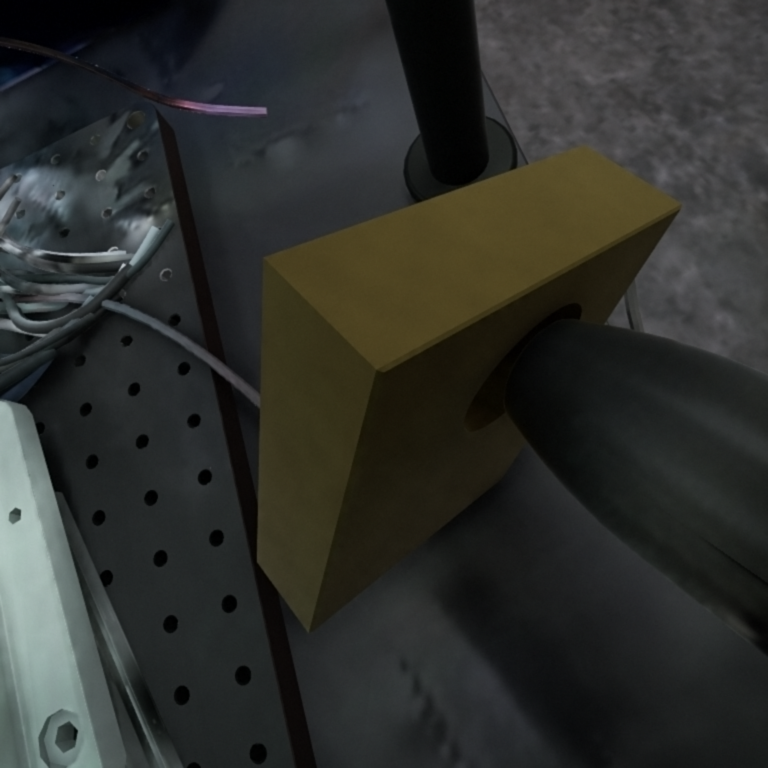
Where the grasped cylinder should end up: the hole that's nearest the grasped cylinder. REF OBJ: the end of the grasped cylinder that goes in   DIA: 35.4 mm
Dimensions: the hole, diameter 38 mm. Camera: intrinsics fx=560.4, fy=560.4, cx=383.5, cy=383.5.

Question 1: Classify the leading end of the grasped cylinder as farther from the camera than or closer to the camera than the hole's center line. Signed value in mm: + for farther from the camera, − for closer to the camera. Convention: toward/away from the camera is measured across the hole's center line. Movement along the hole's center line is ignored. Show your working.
Leading end at (538, 367), hole at (523, 370)
Gap along the axis ≈ 3.1 mm
Pushed straight in, it lands at (528, 359)
Its miss has a component of 4.1 px closer to the camera
Scale that way ≈ 1.09 px/mm
Offset = 4.1 / 1.09 = 3.8 mm
=> -3.8
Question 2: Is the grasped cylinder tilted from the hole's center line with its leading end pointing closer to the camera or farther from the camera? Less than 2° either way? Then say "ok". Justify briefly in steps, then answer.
If it were straight, the grasped cylinder would be seen about 77° from end-on
It's seen about 64° from end-on
Its tail end leans 77 - 64 = 13° closer to the camera, so its leading end points farther from the camera
=> Farther
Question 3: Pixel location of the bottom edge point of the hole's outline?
(467, 431)
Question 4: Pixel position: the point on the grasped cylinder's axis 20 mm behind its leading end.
(617, 416)
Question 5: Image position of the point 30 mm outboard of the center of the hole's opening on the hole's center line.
(630, 463)
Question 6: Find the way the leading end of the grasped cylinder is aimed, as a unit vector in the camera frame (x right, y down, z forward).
[-0.62, -0.50, 0.61]
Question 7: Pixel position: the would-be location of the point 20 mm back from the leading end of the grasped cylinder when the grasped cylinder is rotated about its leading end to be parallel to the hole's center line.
(612, 429)
